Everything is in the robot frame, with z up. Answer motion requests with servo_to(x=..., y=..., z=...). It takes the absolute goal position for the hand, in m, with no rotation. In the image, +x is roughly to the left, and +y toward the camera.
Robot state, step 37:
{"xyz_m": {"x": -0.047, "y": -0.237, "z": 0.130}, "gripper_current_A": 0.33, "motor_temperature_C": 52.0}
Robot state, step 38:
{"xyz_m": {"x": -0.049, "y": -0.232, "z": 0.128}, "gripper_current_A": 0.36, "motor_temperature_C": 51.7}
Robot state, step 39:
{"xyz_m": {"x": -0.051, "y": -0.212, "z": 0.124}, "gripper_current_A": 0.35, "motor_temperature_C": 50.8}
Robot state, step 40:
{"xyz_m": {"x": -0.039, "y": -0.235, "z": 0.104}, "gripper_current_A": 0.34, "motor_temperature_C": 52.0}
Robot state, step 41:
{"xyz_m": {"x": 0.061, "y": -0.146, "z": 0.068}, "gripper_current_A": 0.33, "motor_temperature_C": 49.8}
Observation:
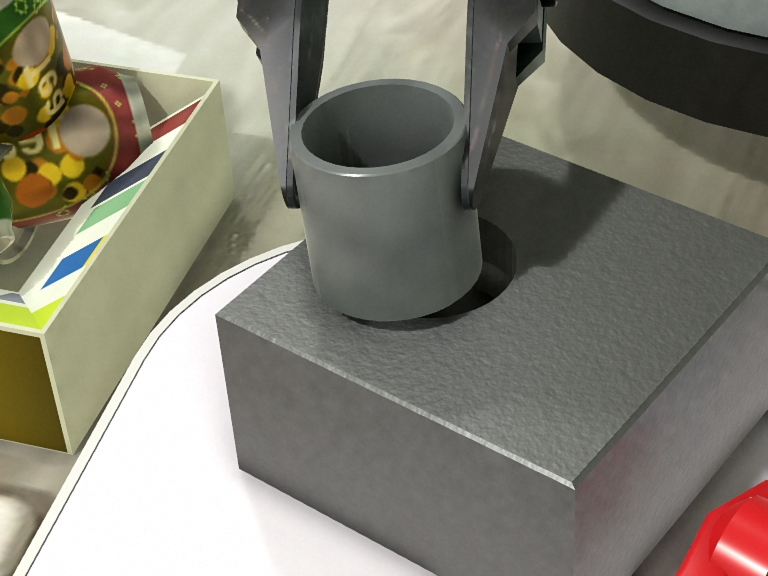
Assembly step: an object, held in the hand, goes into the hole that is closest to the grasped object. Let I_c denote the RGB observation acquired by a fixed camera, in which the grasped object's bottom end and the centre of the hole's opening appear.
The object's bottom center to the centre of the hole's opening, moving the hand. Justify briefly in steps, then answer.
Now at {"x": 0.061, "y": -0.146, "z": 0.068}
Move by {"x": -0.006, "y": -0.006, "z": -0.003}
x: 0.061 - 0.006 = 0.055
y: -0.146 - 0.006 = -0.152
z: 0.068 - 0.003 = 0.065
Final answer: servo_to(x=0.055, y=-0.152, z=0.065)
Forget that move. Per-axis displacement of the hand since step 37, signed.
{"x": 0.108, "y": 0.091, "z": -0.062}
